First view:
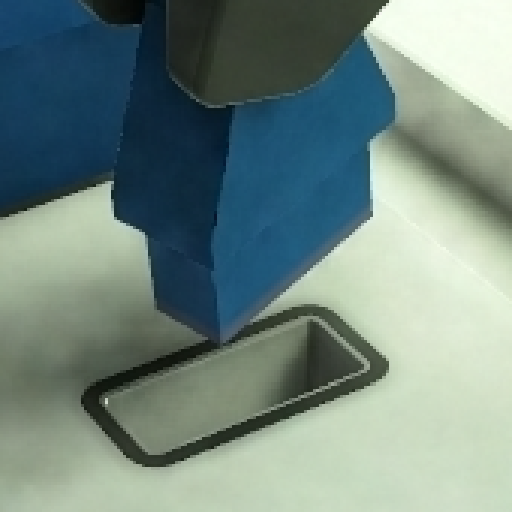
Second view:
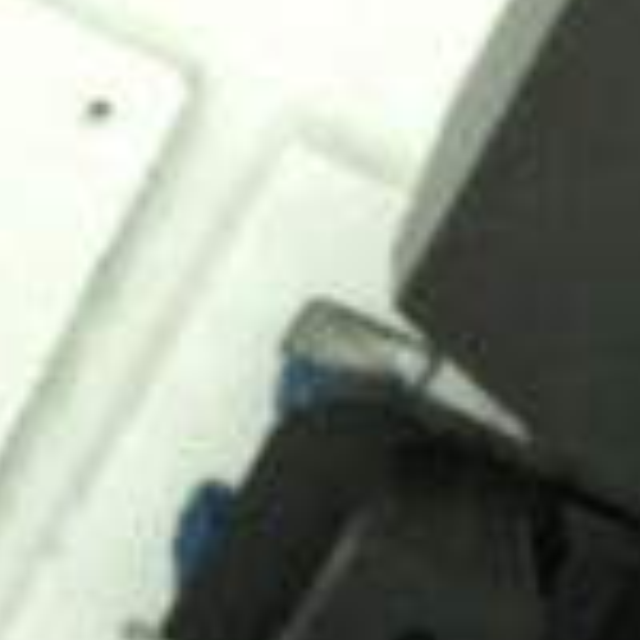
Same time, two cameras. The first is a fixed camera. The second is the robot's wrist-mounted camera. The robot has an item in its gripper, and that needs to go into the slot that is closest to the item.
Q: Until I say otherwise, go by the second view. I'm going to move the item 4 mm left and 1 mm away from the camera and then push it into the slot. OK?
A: No. That move goes the wrong way. Swing the item's tail end 8° left and 2° towards the camera, pivoting on its leading end. Twist it 16° clockwise, as seen from its tail end. Move the item 4 mm right and 1 mm away from the camera. Then slide it straight in.
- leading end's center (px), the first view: (265, 261)
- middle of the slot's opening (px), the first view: (235, 382)
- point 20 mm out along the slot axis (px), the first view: (235, 168)
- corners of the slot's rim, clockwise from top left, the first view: (102, 397), (312, 316), (367, 366), (152, 452)
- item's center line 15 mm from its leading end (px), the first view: (251, 110)
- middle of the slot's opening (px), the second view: (361, 354)
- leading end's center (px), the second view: (337, 386)
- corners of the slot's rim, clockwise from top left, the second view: (316, 309), (430, 358), (405, 397), (291, 349)
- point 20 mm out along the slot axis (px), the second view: (380, 429)
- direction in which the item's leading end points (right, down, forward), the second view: [-0.27, -0.38, 0.88]
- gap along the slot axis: 9 mm
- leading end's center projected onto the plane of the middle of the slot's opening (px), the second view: (331, 354)
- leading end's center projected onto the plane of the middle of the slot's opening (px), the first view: (264, 351)
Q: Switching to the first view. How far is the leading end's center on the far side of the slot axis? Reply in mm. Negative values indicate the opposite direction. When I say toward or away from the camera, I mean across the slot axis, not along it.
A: 4
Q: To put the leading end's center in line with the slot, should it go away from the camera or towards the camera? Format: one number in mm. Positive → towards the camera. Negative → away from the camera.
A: 4
